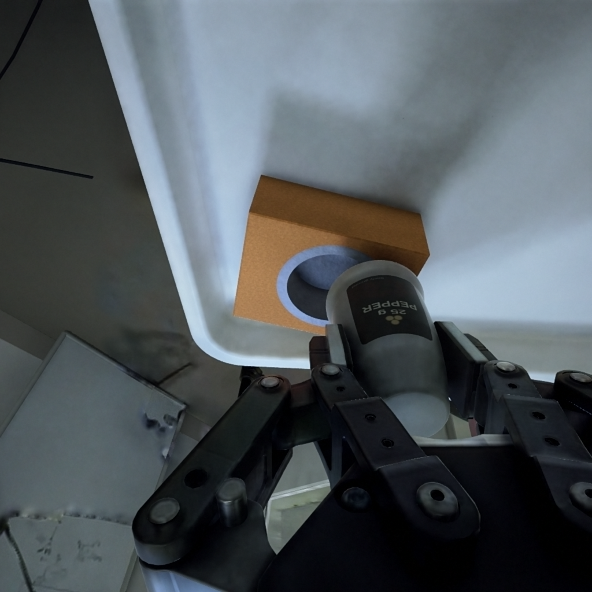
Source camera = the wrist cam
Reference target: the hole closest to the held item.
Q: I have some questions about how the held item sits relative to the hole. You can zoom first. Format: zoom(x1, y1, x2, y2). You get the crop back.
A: zoom(270, 150, 590, 470)
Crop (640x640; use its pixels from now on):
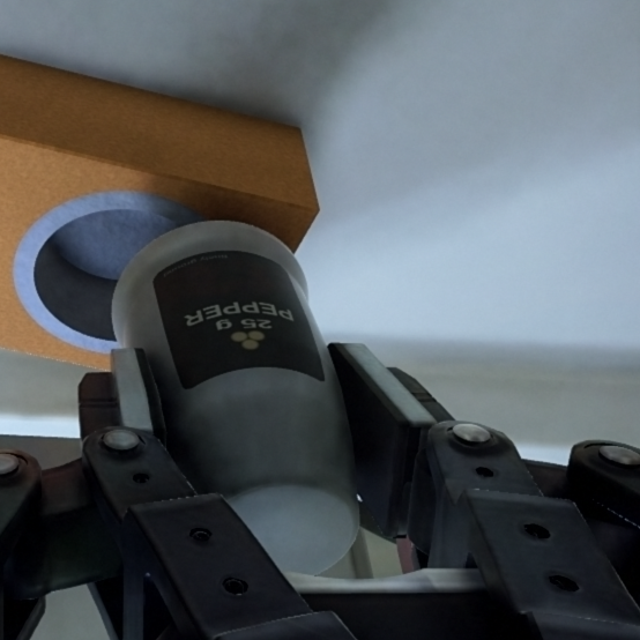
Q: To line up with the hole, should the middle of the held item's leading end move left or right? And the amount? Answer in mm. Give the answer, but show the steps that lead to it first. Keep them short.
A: Leading end at (207, 304), hole at (122, 280)
Gap along the axis ≈ 15.1 mm
Pushed straight in, it lands at (204, 262)
Its miss has a component of 82.5 px right
Scale that way ≈ 3.9 px/mm
Offset = 82.5 / 3.9 = 21.2 mm
Final answer: 21.2 mm left
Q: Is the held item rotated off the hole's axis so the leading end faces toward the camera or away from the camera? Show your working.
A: If it were straight, the held item would be seen about 45° from end-on
It's seen about 36° from end-on
Its back end leans 45 - 36 = 9° toward the camera, so its leading end points away from the camera
Final answer: Away
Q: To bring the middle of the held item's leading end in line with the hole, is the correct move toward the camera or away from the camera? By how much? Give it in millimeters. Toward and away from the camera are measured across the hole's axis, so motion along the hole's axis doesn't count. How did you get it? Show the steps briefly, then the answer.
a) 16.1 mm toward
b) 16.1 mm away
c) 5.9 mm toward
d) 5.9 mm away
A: Leading end at (207, 304), hole at (122, 280)
Gap along the axis ≈ 15.1 mm
Pushed straight in, it lands at (204, 262)
Its miss has a component of 16.9 px toward the camera
Scale that way ≈ 2.86 px/mm
Offset = 16.9 / 2.86 = 5.9 mm
Final answer: d
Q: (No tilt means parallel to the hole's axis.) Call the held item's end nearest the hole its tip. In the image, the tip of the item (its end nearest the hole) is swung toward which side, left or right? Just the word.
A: left
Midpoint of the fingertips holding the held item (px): (231, 384)
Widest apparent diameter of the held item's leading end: 196 px
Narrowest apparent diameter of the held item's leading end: 157 px
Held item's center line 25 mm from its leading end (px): (226, 369)
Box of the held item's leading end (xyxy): [111, 218, 304, 379]
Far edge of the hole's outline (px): (125, 341)
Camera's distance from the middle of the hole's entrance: 21.2 cm
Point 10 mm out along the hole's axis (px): (121, 307)
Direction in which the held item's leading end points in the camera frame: [0.00, -0.55, 0.84]
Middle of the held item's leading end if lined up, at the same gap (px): (120, 321)
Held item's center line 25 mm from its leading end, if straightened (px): (212, 384)
